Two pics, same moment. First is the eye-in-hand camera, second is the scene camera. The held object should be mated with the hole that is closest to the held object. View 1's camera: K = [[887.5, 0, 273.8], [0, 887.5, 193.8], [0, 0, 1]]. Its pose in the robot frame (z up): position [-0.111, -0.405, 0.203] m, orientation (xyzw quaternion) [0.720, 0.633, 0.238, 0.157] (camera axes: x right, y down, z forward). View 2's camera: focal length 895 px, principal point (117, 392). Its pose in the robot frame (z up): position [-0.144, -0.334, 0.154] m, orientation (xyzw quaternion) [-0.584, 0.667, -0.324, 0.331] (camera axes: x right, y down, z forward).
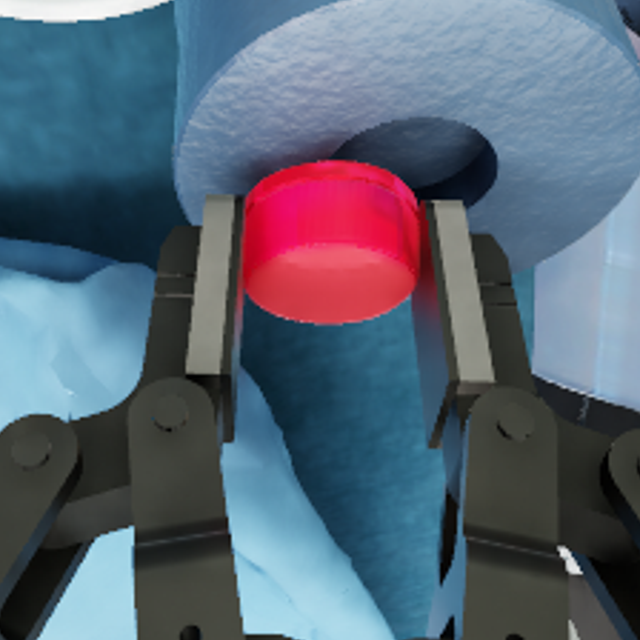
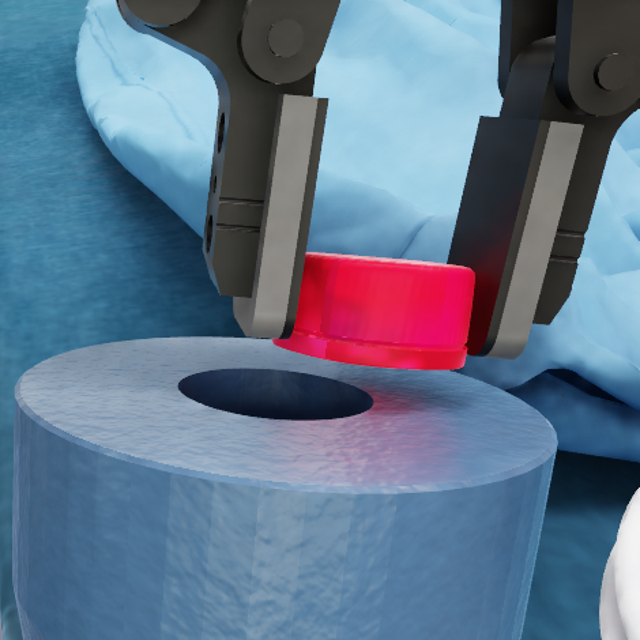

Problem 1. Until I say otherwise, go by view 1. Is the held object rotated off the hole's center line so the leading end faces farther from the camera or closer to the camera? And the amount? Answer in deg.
4° closer
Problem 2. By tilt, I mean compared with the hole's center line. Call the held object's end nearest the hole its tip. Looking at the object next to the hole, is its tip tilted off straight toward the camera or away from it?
Its tip is tilted off toward the camera.
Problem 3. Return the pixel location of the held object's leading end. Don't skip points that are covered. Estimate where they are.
(330, 210)
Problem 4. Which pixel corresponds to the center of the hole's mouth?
(409, 177)
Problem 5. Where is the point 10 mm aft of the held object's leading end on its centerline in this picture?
(330, 258)
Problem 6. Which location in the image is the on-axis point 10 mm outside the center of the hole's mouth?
(416, 219)
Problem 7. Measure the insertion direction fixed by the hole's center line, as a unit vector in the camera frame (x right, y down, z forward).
[-0.03, -0.78, 0.63]
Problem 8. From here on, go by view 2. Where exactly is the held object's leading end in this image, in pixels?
(365, 354)
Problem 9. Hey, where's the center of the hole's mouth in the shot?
(274, 391)
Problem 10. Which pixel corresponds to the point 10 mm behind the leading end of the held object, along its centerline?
(374, 295)
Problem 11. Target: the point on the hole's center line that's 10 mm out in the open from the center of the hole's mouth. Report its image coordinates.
(279, 334)
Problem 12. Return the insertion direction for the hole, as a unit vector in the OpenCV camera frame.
[-0.04, 0.96, 0.27]
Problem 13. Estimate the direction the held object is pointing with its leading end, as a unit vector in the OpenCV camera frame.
[-0.09, 0.98, 0.19]
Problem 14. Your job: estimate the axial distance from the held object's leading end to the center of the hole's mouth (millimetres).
6.9
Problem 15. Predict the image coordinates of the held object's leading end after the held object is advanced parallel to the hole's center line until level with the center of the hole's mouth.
(360, 393)
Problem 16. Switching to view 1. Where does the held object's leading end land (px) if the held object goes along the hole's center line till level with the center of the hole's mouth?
(328, 181)
